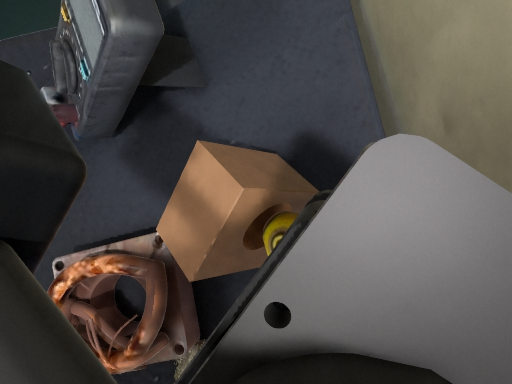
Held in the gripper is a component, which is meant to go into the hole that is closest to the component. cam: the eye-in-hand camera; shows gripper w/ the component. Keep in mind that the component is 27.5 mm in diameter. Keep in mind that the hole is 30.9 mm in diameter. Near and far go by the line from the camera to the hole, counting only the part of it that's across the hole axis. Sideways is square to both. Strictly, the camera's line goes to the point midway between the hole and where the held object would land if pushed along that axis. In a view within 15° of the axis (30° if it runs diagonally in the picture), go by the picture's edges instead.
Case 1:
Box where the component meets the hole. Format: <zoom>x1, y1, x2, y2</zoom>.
<zoom>210, 140, 340, 270</zoom>
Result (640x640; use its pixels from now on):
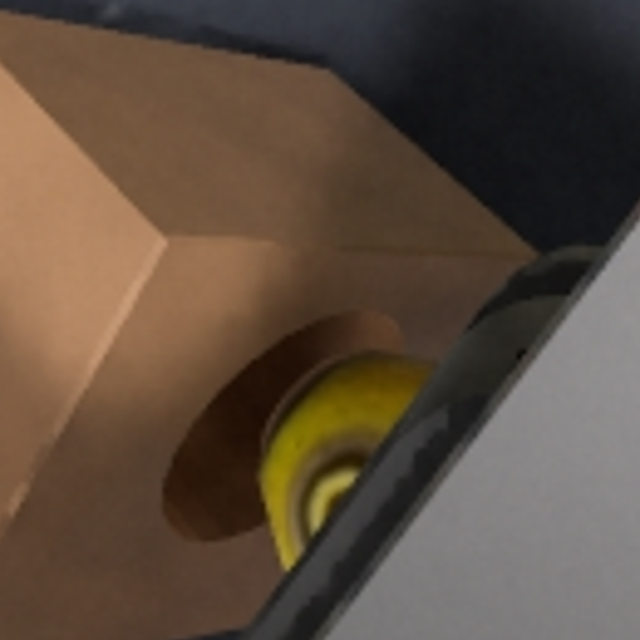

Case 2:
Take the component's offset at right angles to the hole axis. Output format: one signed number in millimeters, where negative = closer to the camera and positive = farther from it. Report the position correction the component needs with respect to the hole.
7.2

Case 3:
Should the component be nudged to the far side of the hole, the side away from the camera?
Yes

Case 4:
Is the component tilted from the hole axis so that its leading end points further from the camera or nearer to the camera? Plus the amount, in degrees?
Nearer, 7 degrees
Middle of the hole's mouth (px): (287, 429)
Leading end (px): (306, 402)
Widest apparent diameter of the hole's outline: 306 px
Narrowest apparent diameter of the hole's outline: 139 px
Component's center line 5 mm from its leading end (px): (342, 435)
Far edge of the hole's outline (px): (331, 476)
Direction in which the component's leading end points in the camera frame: [-0.67, -0.60, 0.43]
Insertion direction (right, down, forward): [-0.59, -0.60, 0.54]
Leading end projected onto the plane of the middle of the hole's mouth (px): (288, 382)
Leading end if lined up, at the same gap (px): (304, 449)
